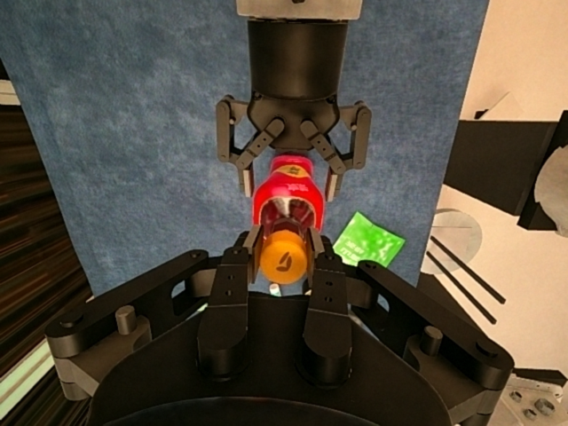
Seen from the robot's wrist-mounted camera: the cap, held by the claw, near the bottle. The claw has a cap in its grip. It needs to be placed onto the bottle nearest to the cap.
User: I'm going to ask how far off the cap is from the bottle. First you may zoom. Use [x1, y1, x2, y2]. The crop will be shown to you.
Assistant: [230, 180, 330, 280]
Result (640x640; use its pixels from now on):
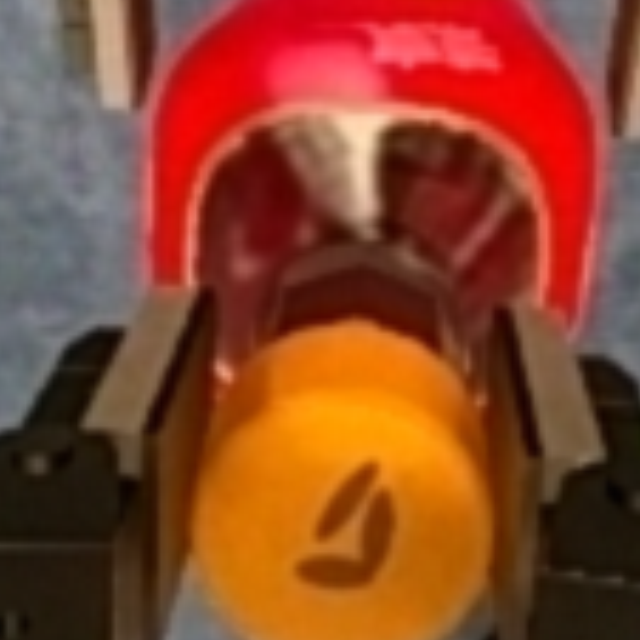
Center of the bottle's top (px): (352, 421)
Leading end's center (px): (346, 457)
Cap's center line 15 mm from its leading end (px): (342, 523)
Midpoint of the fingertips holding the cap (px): (348, 407)
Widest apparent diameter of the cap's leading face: 282 px
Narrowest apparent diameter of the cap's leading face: 259 px
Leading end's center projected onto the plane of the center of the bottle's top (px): (348, 436)
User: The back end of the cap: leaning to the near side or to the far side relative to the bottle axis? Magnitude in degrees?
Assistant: Near side, 6°
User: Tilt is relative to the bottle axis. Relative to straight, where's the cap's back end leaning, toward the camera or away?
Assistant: It's leaning toward the camera.
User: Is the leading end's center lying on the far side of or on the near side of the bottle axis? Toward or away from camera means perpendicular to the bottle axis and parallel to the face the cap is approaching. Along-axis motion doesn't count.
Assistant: Far side
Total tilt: 6°
